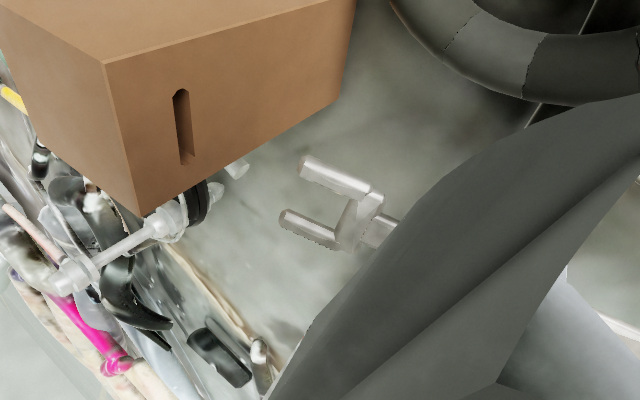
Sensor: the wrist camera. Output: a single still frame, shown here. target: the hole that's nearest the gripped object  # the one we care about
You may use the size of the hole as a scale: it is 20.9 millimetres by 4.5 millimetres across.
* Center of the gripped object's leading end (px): (289, 190)
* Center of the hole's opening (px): (184, 129)
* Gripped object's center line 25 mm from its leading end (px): (394, 238)

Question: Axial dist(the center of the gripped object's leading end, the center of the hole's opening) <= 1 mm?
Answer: No
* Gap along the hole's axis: 30 mm
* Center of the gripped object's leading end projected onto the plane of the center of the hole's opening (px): (192, 132)
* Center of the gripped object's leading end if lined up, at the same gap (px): (283, 189)
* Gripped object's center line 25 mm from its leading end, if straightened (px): (389, 251)

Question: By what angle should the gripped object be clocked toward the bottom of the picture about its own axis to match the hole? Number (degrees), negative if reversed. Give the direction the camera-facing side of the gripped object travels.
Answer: 8

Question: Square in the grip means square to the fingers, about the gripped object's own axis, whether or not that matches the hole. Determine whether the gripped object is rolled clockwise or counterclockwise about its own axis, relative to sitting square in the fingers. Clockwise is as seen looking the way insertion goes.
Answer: Clockwise

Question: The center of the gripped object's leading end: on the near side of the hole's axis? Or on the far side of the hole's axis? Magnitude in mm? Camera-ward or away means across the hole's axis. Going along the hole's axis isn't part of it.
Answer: Far side, 3 mm

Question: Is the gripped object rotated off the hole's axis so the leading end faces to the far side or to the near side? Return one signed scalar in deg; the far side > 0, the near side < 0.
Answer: -19
